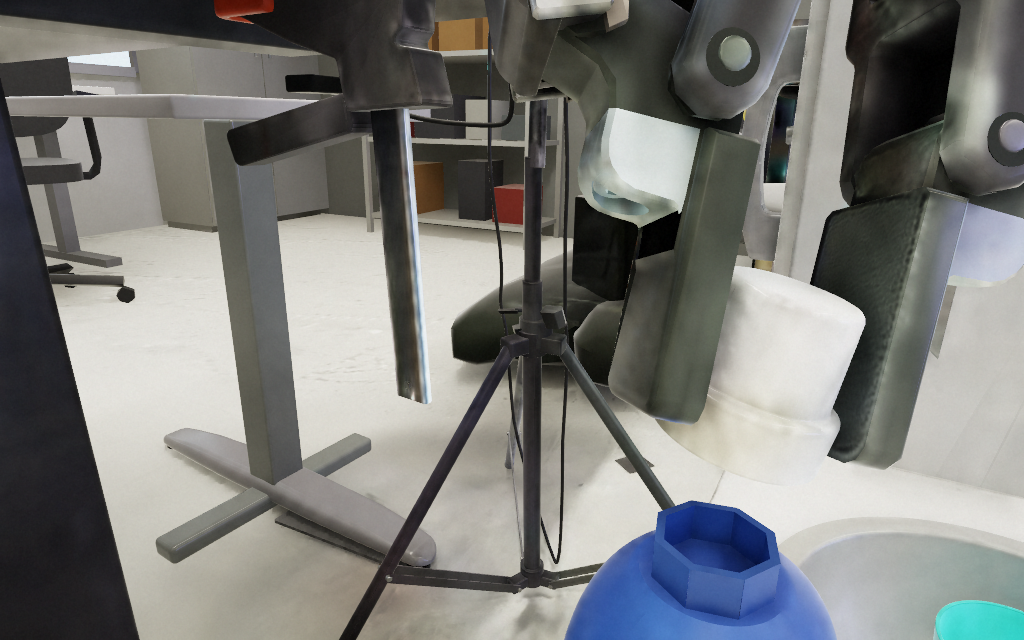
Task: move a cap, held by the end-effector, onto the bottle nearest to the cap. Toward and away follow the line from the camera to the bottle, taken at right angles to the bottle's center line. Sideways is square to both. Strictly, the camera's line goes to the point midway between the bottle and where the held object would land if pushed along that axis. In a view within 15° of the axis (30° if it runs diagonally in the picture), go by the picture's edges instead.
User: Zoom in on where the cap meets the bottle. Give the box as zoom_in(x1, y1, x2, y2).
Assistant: zoom_in(560, 230, 970, 640)
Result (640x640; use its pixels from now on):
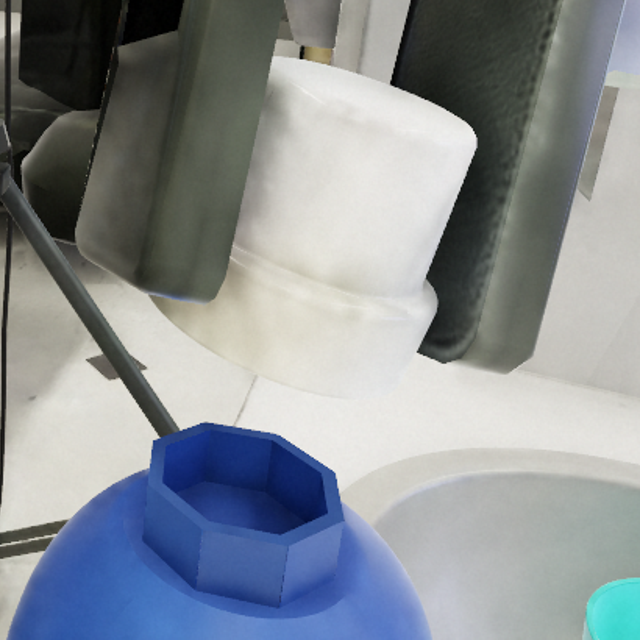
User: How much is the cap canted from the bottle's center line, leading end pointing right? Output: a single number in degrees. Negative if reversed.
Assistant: -14
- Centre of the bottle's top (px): x=242, y=477
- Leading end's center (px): x=265, y=321
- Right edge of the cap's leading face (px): x=399, y=375
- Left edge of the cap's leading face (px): x=140, y=270
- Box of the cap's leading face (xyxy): [139, 256, 399, 402]
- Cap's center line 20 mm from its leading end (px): x=348, y=129
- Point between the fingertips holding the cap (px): x=280, y=305
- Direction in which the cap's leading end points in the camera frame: [-0.26, 0.91, 0.32]
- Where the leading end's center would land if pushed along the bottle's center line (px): x=243, y=478
